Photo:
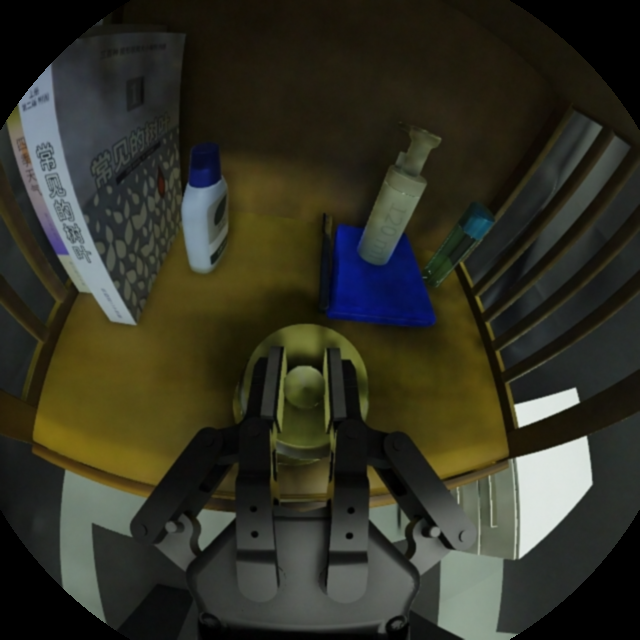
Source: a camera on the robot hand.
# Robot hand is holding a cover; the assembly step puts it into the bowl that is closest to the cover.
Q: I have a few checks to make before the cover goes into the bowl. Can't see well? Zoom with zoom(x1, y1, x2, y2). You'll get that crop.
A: zoom(190, 270, 460, 540)
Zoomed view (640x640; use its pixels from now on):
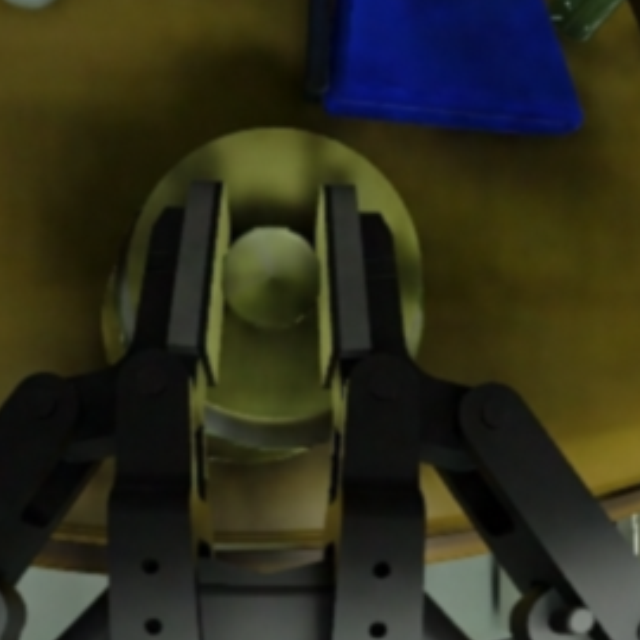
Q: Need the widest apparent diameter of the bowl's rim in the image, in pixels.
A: 296
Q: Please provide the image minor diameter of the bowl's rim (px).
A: 273
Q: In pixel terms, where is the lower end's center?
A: (274, 273)
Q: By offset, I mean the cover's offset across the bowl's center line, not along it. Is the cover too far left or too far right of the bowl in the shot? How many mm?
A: Left, 3.5 mm
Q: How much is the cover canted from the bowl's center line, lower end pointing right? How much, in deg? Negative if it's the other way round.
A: 12
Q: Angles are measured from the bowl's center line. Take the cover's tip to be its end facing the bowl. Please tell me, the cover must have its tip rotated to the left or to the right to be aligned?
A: To the left.
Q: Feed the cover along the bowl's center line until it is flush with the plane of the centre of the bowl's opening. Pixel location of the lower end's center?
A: (260, 293)
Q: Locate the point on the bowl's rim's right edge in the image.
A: (412, 297)
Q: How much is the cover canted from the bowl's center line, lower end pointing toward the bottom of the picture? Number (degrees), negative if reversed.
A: -20
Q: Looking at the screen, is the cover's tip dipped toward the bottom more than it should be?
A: No
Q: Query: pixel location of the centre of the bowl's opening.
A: (273, 289)
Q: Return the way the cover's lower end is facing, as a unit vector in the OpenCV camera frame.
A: [-0.03, 0.23, 0.97]
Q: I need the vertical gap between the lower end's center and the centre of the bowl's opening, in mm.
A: 18.2
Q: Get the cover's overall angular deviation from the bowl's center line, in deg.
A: 23
